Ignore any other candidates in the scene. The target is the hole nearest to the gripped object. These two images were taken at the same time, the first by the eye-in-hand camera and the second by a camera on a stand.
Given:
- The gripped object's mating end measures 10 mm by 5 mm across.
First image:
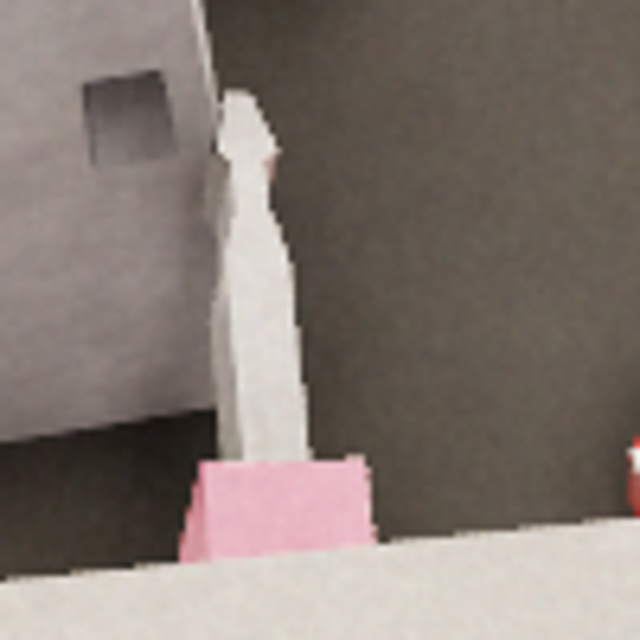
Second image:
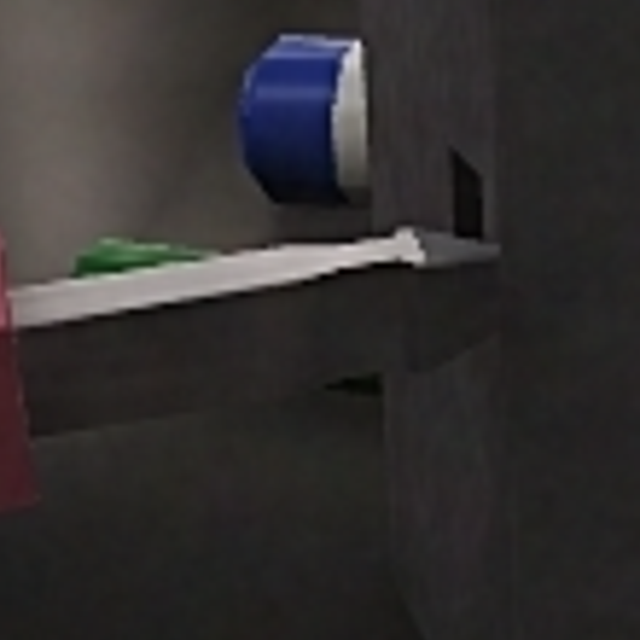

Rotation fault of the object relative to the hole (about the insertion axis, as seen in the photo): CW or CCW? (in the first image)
CW
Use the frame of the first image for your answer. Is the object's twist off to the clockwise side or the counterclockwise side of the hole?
clockwise
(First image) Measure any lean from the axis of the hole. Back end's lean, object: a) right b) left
b
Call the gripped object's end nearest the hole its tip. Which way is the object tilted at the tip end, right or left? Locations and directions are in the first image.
Right
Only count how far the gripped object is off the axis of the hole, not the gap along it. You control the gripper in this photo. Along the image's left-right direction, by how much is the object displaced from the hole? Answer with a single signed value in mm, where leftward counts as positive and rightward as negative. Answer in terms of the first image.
-8.5 mm
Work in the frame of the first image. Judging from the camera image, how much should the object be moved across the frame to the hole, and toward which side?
8.5 mm toward the left
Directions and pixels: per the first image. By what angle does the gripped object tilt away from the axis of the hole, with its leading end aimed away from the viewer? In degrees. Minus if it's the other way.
-1.2
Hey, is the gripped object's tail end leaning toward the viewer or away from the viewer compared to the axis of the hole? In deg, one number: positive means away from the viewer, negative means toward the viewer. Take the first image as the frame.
1.2
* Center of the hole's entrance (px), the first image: [126, 121]
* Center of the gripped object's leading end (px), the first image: [232, 115]
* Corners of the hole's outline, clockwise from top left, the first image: [70, 84], [162, 69], [180, 156], [92, 170]
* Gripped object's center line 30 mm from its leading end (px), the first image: [263, 445]
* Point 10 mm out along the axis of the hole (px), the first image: [140, 224]
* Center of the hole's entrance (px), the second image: [468, 234]
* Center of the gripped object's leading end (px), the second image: [499, 287]
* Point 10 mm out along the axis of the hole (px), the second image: [344, 255]
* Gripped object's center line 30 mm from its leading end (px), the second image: [92, 353]
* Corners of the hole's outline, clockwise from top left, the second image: [449, 145], [481, 175], [487, 326], [456, 289]
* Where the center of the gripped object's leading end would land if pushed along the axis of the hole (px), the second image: [507, 286]
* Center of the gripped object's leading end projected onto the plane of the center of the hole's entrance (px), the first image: [231, 109]
